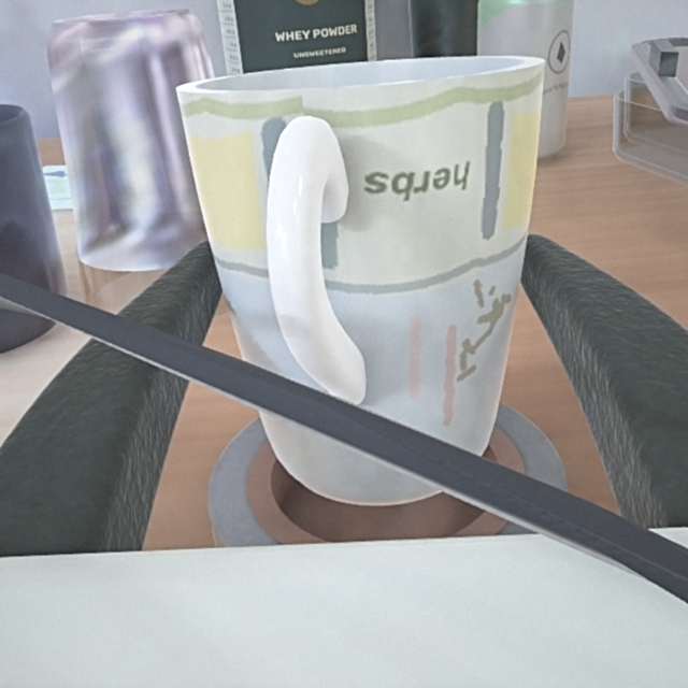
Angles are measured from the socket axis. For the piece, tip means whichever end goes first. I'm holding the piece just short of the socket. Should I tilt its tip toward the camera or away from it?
Away from the camera.
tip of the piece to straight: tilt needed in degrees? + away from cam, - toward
+4°
